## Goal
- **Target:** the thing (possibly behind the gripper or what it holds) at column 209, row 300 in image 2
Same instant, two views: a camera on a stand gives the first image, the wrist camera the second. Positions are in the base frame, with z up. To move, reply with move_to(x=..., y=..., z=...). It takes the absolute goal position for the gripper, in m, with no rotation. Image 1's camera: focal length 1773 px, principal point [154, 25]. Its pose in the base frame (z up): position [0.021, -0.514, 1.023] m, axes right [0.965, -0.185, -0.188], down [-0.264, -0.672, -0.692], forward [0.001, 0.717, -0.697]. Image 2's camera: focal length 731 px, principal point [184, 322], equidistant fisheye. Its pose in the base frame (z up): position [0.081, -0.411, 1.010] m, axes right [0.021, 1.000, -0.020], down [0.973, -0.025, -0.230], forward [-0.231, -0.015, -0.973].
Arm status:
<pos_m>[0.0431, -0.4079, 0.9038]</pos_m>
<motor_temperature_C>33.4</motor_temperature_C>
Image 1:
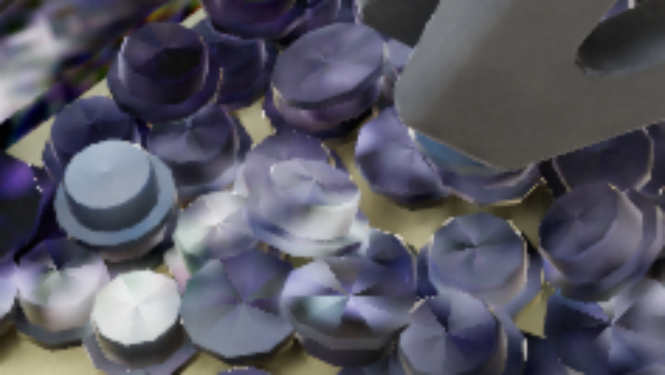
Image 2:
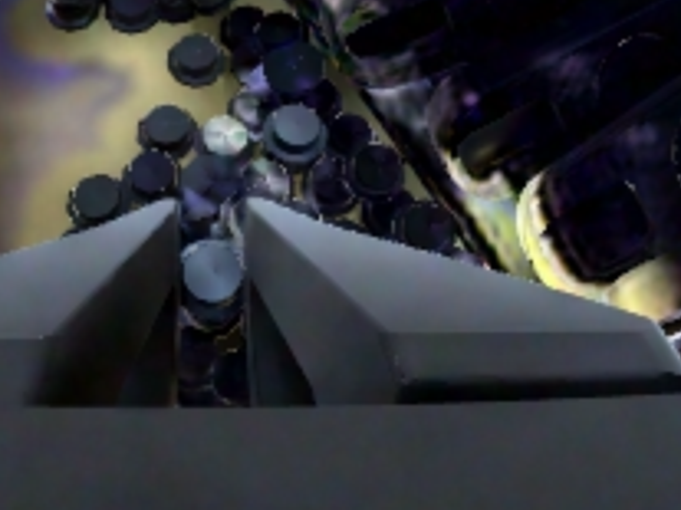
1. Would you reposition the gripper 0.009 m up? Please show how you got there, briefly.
Now at [0.0431, -0.4079, 0.9038]
Move by [0.0000, 0.0000, 0.0090]
x: 0.0431 + 0.0000 = 0.0431
y: -0.4079 + 0.0000 = -0.4079
z: 0.9038 + 0.0090 = 0.9128
So: move_to(x=0.0431, y=-0.4079, z=0.9128)

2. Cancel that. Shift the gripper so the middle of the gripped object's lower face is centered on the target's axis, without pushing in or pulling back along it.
move_to(x=0.0415, y=-0.4080, z=0.9038)

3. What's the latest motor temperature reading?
33.4 C
